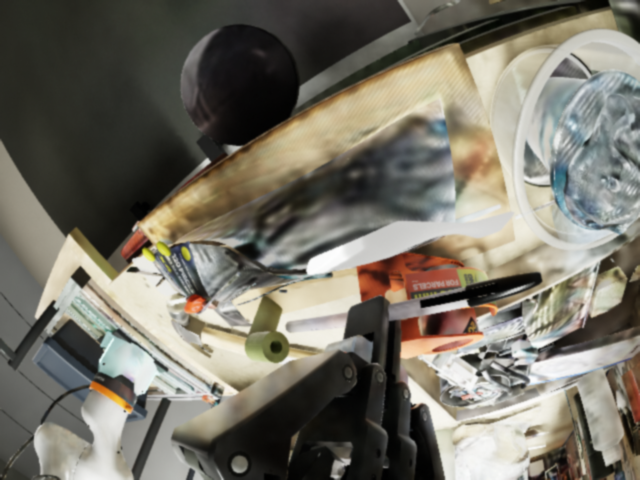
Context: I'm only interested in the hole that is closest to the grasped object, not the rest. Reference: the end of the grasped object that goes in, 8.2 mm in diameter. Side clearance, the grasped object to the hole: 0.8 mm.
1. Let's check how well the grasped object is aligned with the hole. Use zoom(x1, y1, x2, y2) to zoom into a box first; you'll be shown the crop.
zoom(240, 290, 340, 390)
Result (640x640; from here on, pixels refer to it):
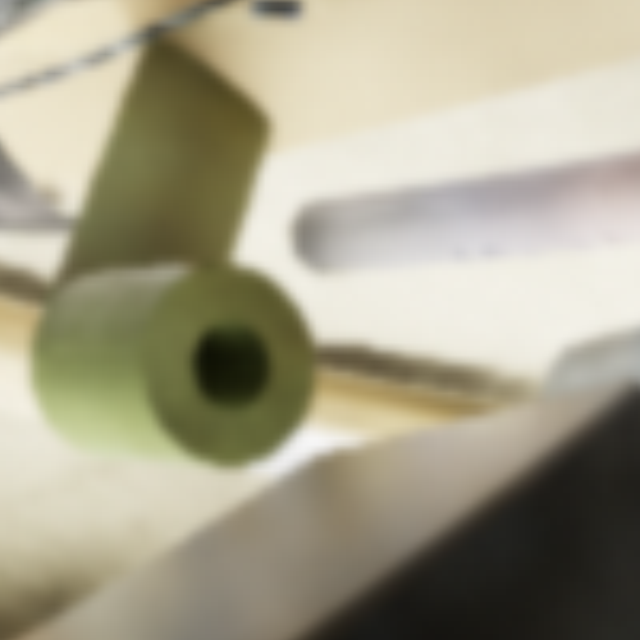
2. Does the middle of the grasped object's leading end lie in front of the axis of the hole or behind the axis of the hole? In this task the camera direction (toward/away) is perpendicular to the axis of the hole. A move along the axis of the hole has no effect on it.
behind
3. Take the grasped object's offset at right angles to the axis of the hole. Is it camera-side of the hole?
No.
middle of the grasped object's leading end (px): (319, 236)
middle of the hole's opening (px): (232, 365)
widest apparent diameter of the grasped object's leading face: 76 px
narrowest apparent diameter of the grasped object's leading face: 62 px
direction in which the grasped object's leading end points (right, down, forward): [-0.67, 0.30, 0.68]
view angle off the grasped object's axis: 36°
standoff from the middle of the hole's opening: 12 mm
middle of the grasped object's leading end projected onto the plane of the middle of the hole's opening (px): (256, 243)
